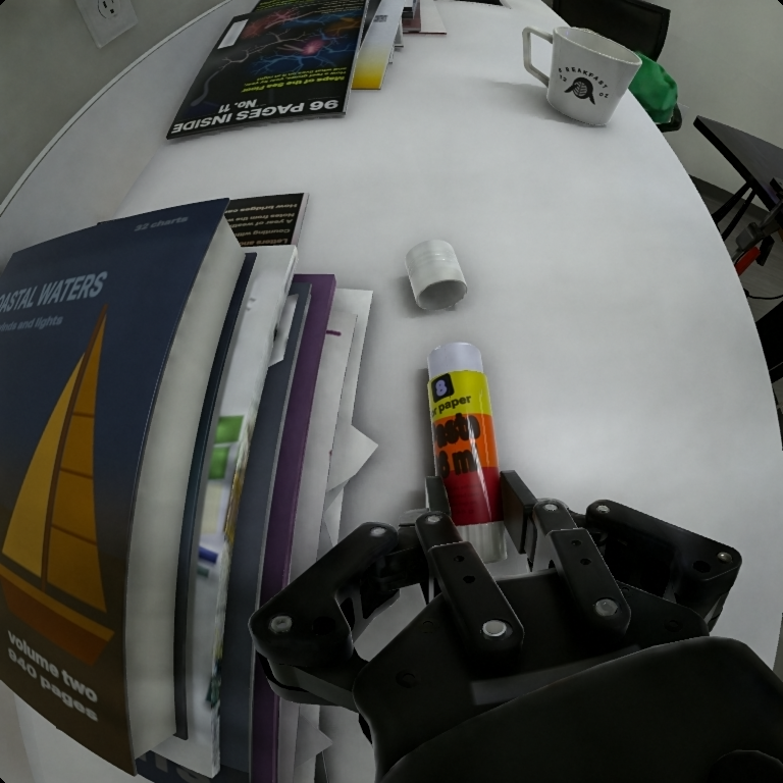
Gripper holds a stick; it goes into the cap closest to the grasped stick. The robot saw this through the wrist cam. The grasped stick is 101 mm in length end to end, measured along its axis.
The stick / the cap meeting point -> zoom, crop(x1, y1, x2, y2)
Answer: crop(300, 210, 640, 550)
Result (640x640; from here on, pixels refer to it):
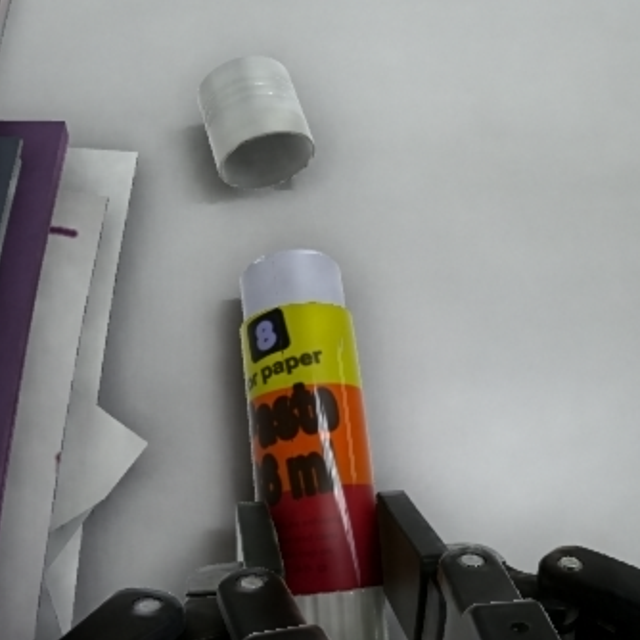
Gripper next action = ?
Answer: Tilt the stick's back end 8 degrees right, pivoting on its leading end. Move the stick 3.1 mm right. Then push it straight in.
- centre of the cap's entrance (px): [267, 161]
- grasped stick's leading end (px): [288, 268]
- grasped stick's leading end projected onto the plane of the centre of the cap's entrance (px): [257, 164]
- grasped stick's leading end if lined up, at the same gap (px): [299, 265]
